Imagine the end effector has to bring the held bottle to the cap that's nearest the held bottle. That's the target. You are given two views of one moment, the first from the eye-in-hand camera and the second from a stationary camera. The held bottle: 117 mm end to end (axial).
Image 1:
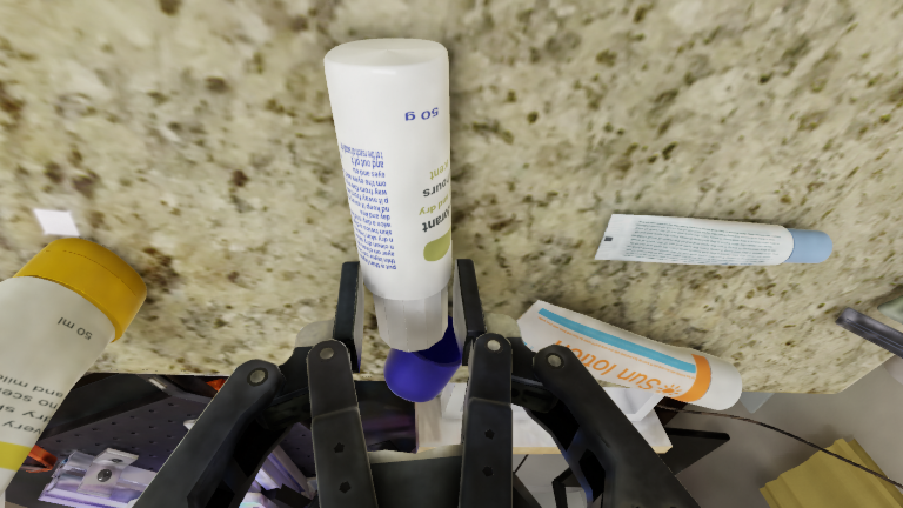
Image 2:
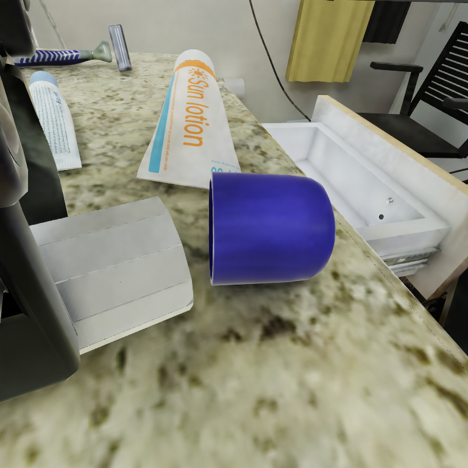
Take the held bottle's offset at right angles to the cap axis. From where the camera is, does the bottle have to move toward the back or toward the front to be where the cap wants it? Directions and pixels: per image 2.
back
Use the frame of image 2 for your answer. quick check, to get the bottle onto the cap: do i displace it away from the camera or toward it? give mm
away from the camera, 17 mm
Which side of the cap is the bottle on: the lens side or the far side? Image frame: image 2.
the lens side
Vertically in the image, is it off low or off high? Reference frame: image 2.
Low
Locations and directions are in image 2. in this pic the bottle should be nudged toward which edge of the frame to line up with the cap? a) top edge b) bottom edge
a
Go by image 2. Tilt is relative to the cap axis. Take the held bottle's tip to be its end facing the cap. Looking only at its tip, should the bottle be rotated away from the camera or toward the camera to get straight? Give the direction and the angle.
Toward the camera, 17.0°
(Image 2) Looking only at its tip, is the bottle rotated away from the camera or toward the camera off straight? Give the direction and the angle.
Away from the camera, 17.0°
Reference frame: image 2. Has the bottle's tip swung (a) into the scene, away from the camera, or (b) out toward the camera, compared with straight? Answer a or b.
a
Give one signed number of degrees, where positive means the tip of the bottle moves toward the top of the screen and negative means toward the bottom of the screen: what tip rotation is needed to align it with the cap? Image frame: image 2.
-16.8
